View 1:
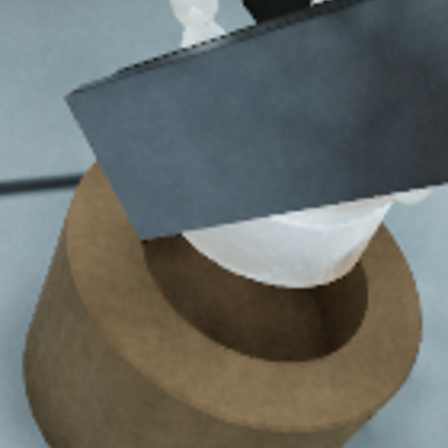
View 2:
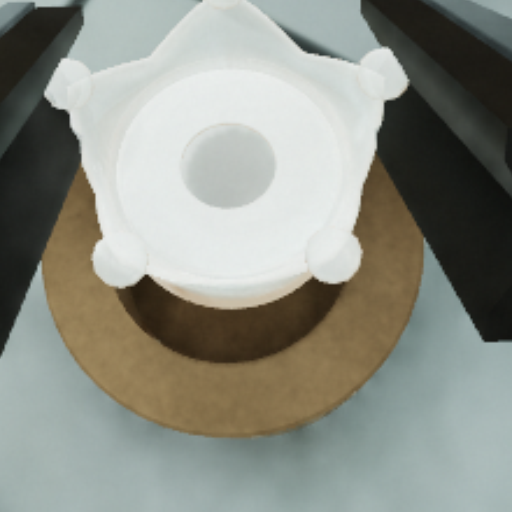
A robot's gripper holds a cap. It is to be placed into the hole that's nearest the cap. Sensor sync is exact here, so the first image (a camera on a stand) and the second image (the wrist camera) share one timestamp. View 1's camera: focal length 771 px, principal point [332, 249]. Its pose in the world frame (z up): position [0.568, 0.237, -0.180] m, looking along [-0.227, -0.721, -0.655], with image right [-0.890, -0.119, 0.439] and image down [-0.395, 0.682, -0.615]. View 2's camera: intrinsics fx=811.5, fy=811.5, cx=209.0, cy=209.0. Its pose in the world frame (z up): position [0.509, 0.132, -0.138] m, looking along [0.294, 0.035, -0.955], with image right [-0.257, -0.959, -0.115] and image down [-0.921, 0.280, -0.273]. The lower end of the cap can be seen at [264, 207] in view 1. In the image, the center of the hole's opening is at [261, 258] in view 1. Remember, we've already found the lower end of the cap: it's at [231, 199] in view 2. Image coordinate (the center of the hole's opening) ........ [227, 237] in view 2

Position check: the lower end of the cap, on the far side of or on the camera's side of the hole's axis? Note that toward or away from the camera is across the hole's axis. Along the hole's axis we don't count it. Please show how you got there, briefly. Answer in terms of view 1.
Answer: View 1: bottom at [264, 207], hole at [261, 258]
View 2: bottom at [231, 199], hole at [227, 237]
Let g be the gap along the axis, d the offset away from view 1's camera, and s the offset to the right in view 1
s ≈ -4.2 mm
In view 1 it looks 8.1 mm out along the axis: 0.72 g + 0.7 d + 0.01 s = 8.1
In view 2 it looks 3.0 mm across the axis (right is positive): 0.96 d - 0.28 s = 3.0
Solving: g = 9.5 mm, d = 1.9 mm
So: far side

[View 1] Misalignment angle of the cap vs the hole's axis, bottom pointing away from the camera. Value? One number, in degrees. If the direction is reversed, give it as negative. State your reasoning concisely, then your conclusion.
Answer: If it were straight, the cap would be seen about 49° from end-on
It's seen about 53° from end-on
Its upper end leans 53 - 49 = 4° away from the camera, so its bottom points towards the camera
So: -4

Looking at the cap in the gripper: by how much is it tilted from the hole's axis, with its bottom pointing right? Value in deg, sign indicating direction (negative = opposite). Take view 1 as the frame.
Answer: 5
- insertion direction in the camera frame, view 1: [-0.44, 0.62, 0.65]
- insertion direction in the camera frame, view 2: [0.11, 0.27, 0.96]
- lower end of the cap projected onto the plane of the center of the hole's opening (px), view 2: [235, 214]
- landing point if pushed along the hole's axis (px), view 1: [245, 240]
